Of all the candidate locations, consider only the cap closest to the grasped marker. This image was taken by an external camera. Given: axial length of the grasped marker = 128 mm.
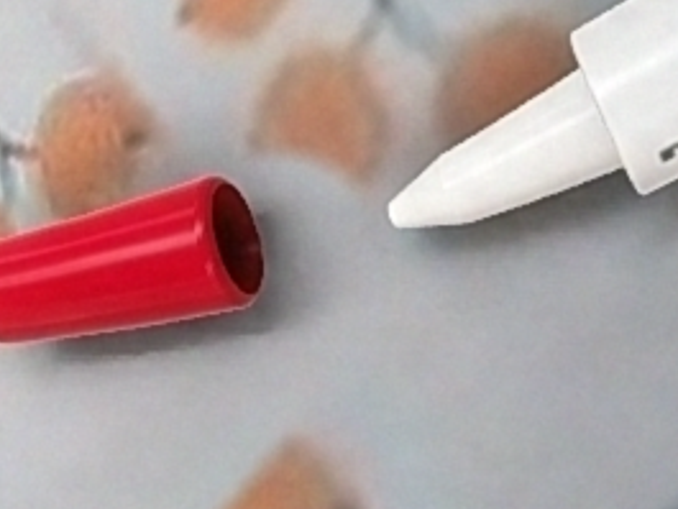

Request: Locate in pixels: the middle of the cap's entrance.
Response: (238, 238)

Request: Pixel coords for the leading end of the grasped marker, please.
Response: (393, 215)

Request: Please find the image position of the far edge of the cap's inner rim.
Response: (258, 234)

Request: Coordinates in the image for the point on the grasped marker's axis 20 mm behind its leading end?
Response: (556, 140)

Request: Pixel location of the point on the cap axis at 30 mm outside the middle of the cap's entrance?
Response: (489, 158)

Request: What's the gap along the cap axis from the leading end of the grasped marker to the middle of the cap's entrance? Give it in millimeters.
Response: 17.9 mm

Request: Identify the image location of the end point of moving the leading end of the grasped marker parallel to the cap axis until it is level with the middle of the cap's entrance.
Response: (249, 257)

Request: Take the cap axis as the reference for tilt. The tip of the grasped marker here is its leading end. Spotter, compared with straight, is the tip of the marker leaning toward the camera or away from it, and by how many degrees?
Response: Away from the camera, 15°

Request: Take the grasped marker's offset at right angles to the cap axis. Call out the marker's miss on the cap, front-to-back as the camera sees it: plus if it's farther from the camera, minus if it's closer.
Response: +1.7 mm

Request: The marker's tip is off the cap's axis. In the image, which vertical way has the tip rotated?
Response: Down

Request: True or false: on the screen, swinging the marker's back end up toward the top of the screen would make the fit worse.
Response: True
